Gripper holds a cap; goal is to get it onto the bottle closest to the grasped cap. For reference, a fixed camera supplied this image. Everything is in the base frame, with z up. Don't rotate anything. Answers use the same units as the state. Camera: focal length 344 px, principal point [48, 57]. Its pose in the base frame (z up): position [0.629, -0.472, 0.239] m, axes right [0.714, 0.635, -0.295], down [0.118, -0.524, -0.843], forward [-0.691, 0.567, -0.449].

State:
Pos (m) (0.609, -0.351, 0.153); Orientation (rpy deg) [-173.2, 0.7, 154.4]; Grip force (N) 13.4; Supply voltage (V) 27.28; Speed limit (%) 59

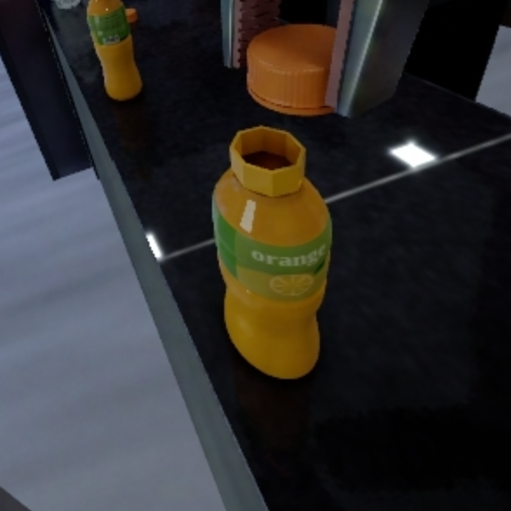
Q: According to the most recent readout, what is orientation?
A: [-173.2, 0.7, 154.4]
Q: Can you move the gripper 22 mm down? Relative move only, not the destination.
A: (0.000, 0.000, -0.022)
